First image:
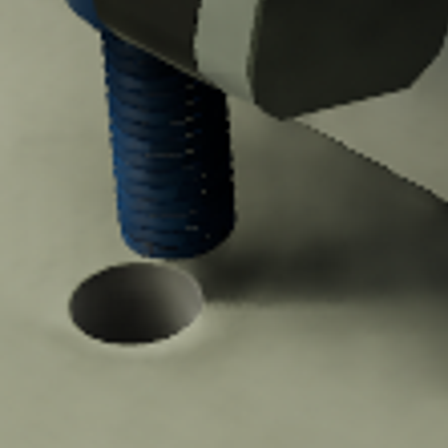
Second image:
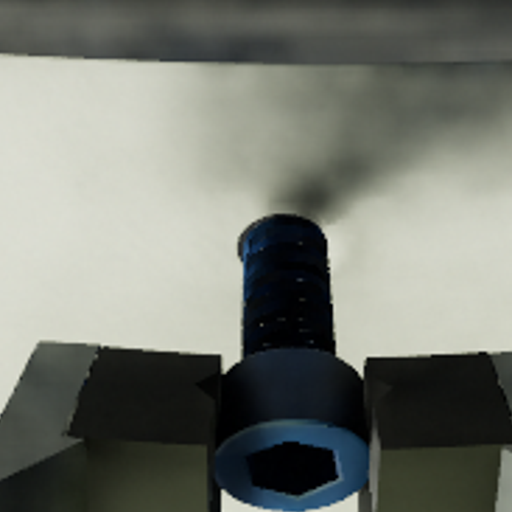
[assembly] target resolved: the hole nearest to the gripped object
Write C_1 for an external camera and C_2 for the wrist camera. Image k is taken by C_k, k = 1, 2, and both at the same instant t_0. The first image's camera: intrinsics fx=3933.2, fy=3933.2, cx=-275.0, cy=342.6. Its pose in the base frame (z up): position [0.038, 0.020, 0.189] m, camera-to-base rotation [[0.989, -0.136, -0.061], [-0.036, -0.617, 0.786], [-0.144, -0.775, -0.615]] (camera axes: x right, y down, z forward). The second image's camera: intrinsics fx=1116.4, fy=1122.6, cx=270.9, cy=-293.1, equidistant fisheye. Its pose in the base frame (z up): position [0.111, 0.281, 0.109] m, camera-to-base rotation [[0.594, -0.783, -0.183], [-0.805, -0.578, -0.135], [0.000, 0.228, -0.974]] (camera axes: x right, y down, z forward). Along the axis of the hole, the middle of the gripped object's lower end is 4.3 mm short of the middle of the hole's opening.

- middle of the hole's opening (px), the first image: (135, 301)
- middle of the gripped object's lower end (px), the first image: (177, 225)
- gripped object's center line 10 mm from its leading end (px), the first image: (168, 107)
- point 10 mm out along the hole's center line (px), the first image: (124, 186)
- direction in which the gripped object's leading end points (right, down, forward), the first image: [0.14, 0.77, 0.62]
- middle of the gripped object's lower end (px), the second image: (285, 244)
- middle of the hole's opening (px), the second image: (283, 248)
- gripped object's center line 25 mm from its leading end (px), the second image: (291, 441)
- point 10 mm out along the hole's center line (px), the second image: (283, 316)
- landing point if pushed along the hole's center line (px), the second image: (284, 216)
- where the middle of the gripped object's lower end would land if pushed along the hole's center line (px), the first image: (182, 273)
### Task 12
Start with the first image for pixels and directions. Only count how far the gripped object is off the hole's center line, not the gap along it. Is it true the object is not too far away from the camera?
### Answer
No
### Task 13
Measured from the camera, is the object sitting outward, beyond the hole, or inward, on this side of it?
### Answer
Outward
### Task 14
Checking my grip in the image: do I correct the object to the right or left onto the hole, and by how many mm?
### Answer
Left, 3.4 mm
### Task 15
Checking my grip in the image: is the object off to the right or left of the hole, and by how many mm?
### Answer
Right, 3.4 mm
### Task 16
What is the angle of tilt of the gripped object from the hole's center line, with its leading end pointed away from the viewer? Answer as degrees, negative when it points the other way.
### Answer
0
